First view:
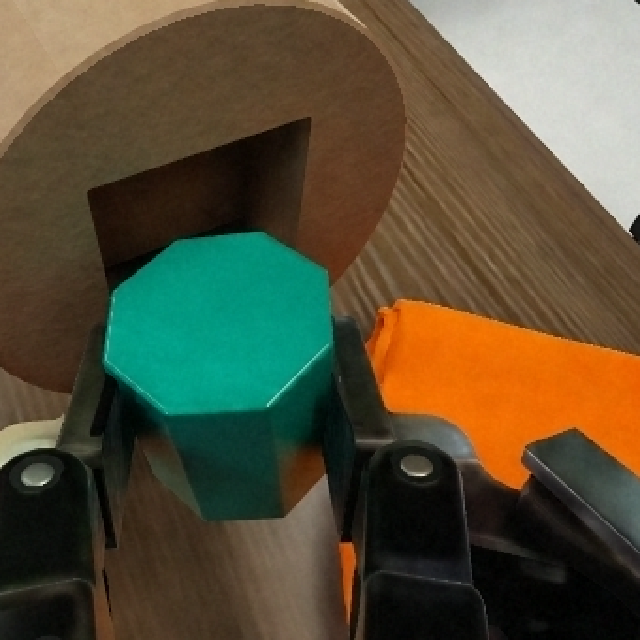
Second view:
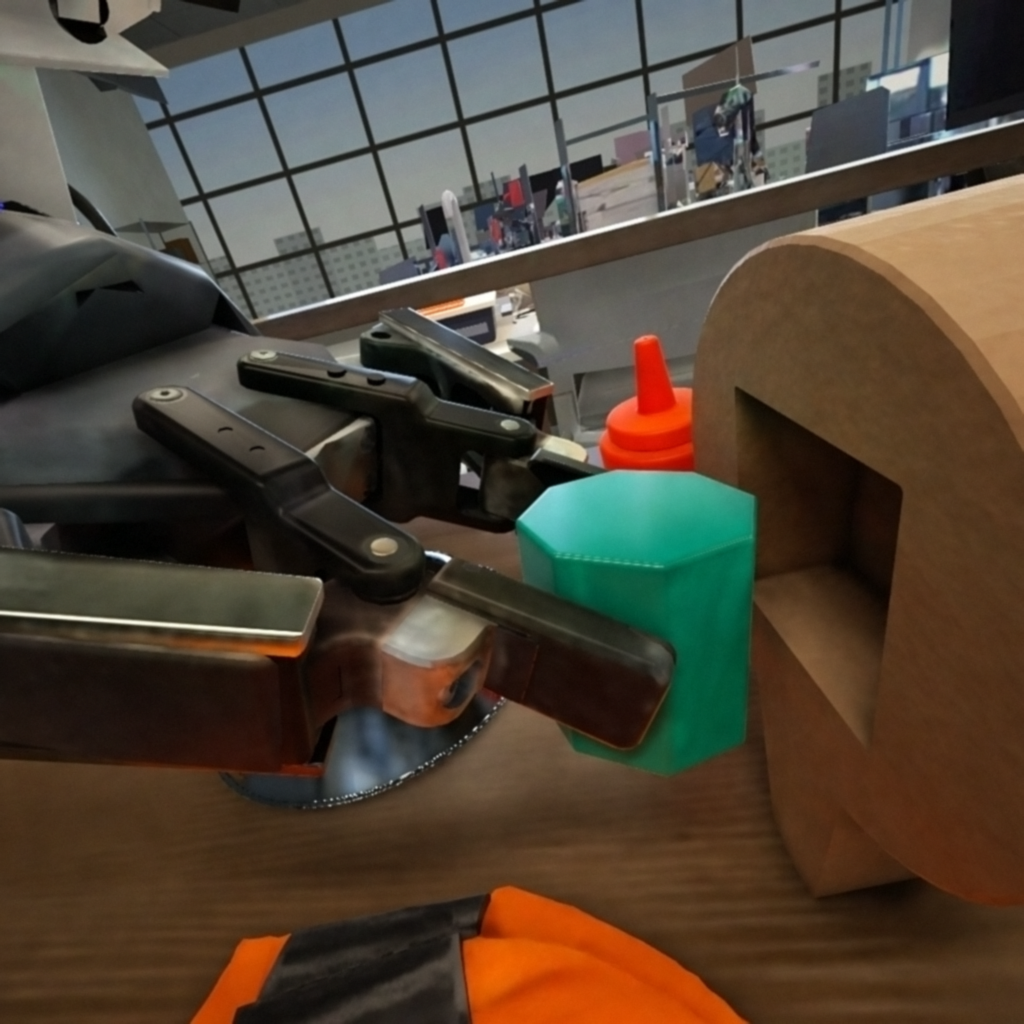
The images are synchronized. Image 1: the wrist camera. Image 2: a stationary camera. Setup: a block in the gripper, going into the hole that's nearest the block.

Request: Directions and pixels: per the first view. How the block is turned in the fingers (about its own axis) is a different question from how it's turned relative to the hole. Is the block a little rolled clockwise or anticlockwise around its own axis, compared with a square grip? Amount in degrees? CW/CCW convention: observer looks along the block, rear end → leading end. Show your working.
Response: Across its leading end, its midline runs from [187, 311] to [277, 302]
Square in the fingers, that would run from [186, 307] to [277, 305]
So it's rolled about 7° anticlockwise
Answer: Anticlockwise, 7°
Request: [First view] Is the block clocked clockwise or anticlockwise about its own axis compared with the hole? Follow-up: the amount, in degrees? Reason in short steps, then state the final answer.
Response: Across its leading end, its midline runs from [187, 311] to [277, 302]
Matched to the hole, that would run from [186, 307] to [277, 305]
So it's rolled about 7° anticlockwise
Answer: Anticlockwise, 7°
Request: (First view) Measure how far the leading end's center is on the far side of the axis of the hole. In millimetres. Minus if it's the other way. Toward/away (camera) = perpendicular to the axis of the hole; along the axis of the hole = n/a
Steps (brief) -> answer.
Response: The first view: leading end at [232, 306], hole at [208, 243]
The second view: leading end at [751, 621], hole at [796, 552]
Let g be the gap along the axis, d the offset away from the first view's camera, and s the offset to the right in the first view
s ≈ -3.0 mm
In the first view it looks 13.0 mm out along the axis: 0.79 g + 0.62 d + 0.01 s = 13.0
In the second view it looks 9.4 mm across the axis (down is positive): 0.95 d + 0.31 s = 9.4
Solving: g = 8.0 mm, d = 10.9 mm
Answer: +10.9
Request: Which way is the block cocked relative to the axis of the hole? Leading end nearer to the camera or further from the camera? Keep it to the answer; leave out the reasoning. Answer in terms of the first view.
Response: Further
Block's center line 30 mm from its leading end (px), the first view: [236, 434]
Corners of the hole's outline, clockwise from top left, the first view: [86, 190], [312, 115], [291, 280], [122, 349]
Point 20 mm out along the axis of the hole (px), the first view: [258, 317]
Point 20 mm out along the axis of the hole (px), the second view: [672, 581]
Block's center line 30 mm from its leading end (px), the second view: [579, 601]
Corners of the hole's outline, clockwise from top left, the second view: [734, 384], [903, 487], [870, 754], [742, 585]
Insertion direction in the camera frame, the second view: [0.97, -0.24, -0.05]
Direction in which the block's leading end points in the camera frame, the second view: [0.91, 0.05, -0.41]
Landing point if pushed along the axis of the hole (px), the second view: [798, 611]
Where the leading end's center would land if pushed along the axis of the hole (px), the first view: [214, 279]
